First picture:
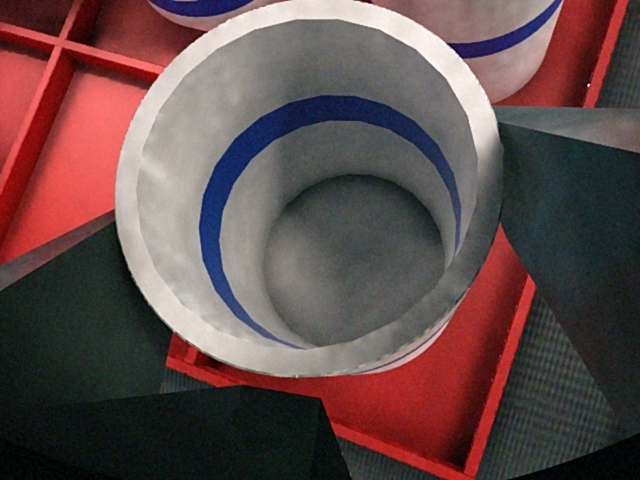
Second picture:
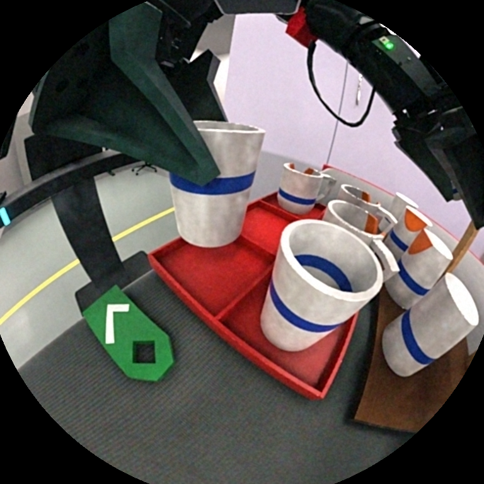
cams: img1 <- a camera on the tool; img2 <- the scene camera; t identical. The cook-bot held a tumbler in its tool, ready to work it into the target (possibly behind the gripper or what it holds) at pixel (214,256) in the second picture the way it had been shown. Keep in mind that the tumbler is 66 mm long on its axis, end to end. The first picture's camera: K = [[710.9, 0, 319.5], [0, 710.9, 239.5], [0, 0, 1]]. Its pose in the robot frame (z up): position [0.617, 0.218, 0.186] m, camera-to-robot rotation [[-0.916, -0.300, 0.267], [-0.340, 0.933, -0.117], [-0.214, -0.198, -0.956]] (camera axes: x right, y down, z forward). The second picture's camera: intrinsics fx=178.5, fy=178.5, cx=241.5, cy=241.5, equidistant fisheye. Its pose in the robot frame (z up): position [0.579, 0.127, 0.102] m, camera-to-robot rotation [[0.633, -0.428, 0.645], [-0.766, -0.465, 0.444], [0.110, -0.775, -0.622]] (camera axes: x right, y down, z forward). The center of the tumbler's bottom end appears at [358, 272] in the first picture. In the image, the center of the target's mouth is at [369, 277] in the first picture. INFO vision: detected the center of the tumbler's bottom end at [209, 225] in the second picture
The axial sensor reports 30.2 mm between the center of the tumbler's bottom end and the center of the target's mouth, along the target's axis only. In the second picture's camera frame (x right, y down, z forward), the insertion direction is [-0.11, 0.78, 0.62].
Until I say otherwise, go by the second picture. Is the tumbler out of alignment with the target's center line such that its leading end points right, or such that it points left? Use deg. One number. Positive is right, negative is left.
-1

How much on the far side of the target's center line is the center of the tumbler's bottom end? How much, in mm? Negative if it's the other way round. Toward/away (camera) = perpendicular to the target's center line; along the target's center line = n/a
-0.5

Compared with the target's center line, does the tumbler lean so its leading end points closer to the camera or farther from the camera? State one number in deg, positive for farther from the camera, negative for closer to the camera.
+3
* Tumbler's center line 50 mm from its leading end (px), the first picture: [321, 208]
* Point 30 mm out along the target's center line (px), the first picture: [348, 257]
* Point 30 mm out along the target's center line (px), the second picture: [215, 225]
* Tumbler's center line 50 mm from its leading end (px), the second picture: [213, 153]
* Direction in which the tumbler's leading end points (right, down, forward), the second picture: [-0.13, 0.74, 0.66]
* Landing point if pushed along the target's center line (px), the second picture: [209, 256]
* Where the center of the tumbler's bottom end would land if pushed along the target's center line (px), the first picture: [377, 290]

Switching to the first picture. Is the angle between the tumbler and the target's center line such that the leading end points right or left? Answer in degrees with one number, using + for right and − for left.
-3

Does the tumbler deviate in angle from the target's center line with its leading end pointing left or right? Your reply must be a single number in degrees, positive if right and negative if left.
-3
